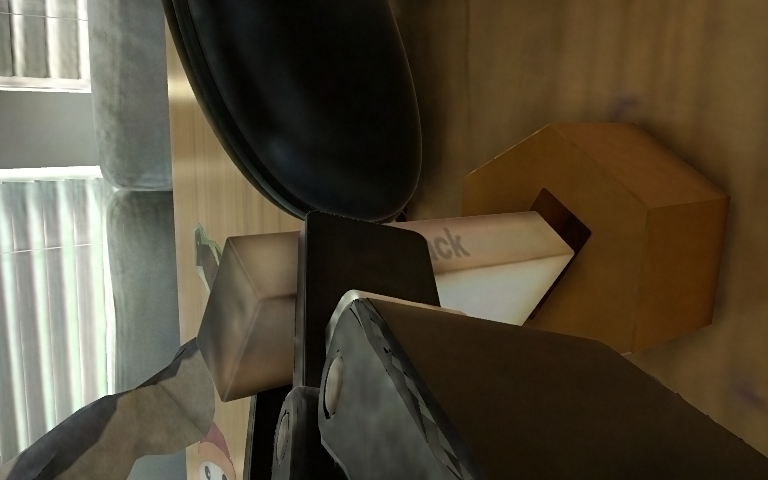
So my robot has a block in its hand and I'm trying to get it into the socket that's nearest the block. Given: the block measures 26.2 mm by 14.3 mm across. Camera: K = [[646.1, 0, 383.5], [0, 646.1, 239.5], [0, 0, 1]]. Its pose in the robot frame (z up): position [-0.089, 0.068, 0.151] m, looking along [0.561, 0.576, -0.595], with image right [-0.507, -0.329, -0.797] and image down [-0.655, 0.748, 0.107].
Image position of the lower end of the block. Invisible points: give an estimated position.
x=527, y=271
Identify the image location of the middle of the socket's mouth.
x=537, y=255
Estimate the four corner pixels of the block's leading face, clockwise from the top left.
x=536, y=209, x=577, y=252, x=518, y=331, x=484, y=288
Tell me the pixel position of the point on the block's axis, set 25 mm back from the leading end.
x=448, y=285
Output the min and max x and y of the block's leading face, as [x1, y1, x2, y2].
[484, 209, 577, 331]
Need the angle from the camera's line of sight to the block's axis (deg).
41
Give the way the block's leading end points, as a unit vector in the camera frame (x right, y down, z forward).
[0.80, -0.08, 0.60]
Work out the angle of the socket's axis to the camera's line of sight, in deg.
41
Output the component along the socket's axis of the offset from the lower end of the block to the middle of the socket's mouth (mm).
2.0
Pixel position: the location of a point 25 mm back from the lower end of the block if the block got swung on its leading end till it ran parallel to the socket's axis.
x=448, y=287
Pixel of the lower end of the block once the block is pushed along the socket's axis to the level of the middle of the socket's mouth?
x=532, y=270
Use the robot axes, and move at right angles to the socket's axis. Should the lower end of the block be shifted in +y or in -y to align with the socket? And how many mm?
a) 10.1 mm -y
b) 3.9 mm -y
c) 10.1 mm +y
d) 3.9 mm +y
b
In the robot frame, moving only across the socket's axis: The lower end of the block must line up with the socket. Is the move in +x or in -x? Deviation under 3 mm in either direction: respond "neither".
neither
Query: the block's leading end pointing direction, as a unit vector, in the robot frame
[-0.01, 0.02, -1.00]
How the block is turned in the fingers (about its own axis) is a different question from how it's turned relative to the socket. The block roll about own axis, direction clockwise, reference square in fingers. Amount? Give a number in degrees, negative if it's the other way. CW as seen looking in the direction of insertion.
0
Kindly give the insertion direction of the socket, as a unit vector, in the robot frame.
[0.00, 0.00, -1.00]
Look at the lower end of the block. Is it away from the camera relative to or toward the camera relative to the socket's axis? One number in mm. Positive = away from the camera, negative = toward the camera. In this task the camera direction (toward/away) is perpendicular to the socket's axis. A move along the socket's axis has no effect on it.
+2.3
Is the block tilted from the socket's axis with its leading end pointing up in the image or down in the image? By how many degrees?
1 degree down
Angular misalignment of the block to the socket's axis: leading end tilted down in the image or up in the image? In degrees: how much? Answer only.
1 degree down
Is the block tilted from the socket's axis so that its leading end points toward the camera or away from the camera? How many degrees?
0 degrees
